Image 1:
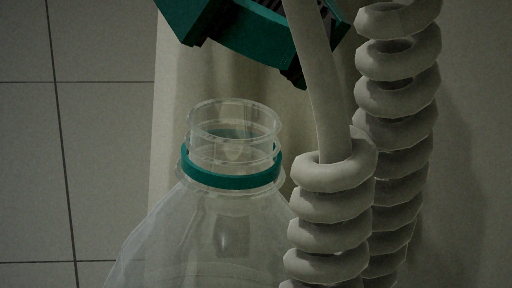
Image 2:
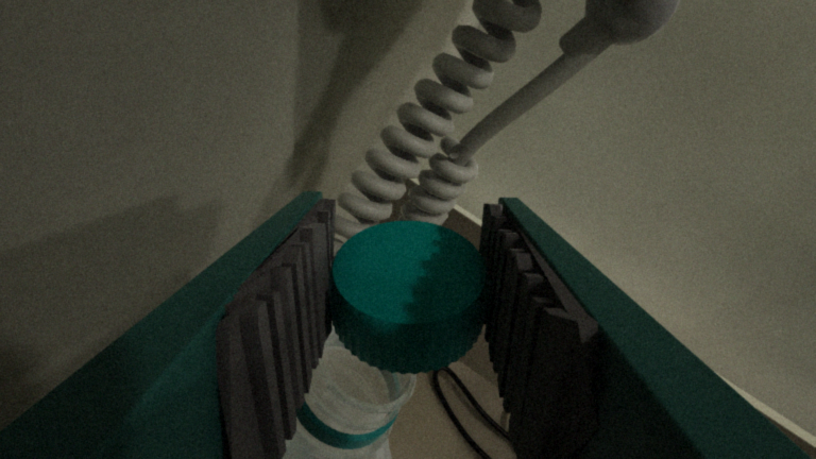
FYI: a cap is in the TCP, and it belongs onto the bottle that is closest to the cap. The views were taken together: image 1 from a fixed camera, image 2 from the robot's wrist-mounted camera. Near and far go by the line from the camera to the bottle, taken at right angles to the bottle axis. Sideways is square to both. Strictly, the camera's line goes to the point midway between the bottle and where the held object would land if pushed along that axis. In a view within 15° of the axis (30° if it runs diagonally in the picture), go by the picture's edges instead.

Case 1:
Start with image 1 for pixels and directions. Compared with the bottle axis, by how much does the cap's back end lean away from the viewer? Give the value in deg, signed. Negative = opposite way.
17
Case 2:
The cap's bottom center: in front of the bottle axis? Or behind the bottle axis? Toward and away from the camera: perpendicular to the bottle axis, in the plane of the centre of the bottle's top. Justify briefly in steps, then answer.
Image 1: bottom at x=237, y=45, bottle at x=234, y=118
Image 2: bottom at x=408, y=306, bottle at x=369, y=355
Let g be the gap along the axis, d the offset away from image 1's camera, and s the offset to the right in image 1
s ≈ -0.8 mm
In image 1 it looks 21.0 mm out along the axis: 0.89 g + 0.46 d = 21.0
In image 2 it looks 12.7 mm out along the axis: 0.69 g - 0.73 d + 0.06 s = 12.7
Solving: g = 21.9 mm, d = 3.3 mm
Answer: behind
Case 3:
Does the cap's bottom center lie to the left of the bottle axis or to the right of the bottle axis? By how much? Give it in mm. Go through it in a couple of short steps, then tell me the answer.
Bottom at x=237, y=45, bottle at x=234, y=118
Gap along the axis ≈ 21.9 mm
Pushed straight on, it lands at x=232, y=113
Its miss has a component of 2.6 px to the left
Scale that way ≈ 3.42 px/mm
Offset = 2.6 / 3.42 = 0.8 mm
Answer: left, 0.8 mm
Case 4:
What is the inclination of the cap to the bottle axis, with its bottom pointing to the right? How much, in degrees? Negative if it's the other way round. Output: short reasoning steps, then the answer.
Bottom at x=237, y=45
10 mm back along its center line: x=252, y=13
If it were straight, that would be at x=240, y=13
The difference has a component of 12.7 px to the right
At about 3.51 px/mm, that's 12.7 / 3.51 = 3.6 mm
Its back end leans asin(3.6 / 10) = 21° that way, so its bottom points to the left
Answer: -21
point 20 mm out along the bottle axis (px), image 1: x=239, y=56
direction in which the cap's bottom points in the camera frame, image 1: [-0.43, 0.88, 0.17]
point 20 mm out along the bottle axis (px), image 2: x=407, y=303
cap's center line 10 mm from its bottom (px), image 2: x=409, y=271
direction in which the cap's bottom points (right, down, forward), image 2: [-0.03, 0.81, 0.59]
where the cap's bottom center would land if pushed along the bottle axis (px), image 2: x=364, y=365
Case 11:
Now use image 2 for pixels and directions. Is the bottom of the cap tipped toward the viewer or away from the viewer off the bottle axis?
away
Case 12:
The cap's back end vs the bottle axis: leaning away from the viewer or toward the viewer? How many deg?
toward, 16°
